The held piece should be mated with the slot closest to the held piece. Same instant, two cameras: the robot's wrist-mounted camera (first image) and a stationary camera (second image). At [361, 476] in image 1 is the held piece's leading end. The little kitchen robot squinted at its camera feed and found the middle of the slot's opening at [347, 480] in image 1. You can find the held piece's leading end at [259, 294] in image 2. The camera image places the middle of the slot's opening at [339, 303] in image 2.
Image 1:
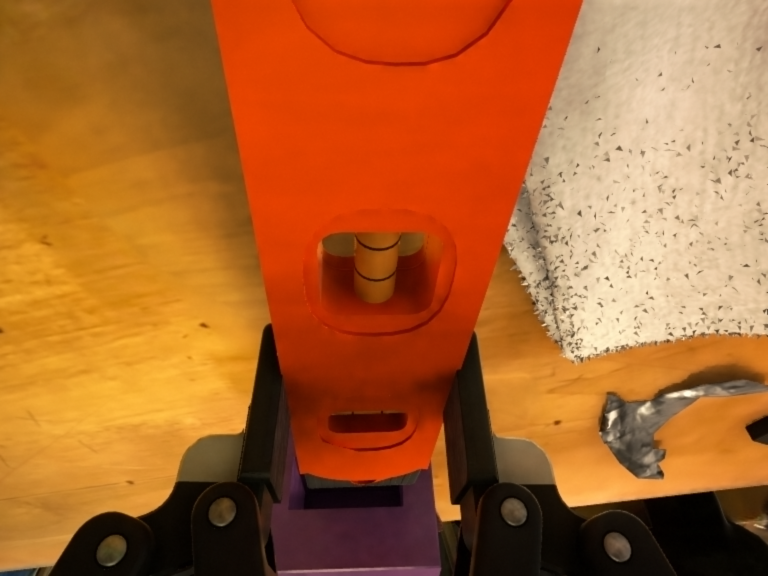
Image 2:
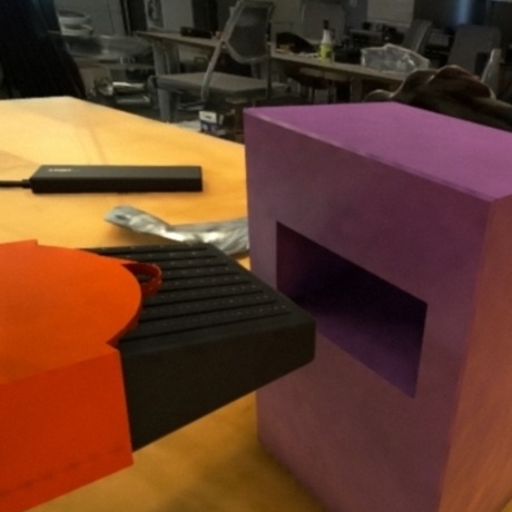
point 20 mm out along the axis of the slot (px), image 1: [343, 458]
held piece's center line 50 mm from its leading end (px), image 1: [365, 415]
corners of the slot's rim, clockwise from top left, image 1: [293, 456], [401, 453], [404, 506], [288, 510]
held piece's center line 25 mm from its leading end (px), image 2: [108, 332]
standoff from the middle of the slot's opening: 14.4 mm
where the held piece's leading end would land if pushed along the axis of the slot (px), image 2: [320, 272]
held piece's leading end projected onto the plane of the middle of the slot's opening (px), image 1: [362, 491]
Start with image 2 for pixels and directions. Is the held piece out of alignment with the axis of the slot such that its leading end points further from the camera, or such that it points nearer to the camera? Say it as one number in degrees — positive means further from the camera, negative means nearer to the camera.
-1.2
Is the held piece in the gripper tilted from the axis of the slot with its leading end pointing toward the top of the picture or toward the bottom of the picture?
down
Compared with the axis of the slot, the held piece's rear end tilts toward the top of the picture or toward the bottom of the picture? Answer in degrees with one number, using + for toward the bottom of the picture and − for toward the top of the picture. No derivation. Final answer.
-4.5
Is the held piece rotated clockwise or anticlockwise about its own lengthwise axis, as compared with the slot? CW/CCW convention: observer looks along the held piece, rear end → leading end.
anticlockwise
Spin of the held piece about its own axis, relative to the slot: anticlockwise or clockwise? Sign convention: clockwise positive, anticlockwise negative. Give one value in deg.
-2.0
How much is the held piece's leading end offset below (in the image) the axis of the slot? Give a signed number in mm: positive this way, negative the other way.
-7.3
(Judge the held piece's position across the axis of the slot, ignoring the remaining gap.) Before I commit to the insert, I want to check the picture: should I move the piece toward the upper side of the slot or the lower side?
Move it toward the lower side in the picture.
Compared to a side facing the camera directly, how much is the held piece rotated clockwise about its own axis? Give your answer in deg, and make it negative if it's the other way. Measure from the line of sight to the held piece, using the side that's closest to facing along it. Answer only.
29.9
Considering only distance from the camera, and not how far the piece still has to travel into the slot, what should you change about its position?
Move it closer to the camera
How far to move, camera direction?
2.5 mm toward the camera.
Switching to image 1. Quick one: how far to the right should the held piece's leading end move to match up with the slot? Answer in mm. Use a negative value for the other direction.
-5.7
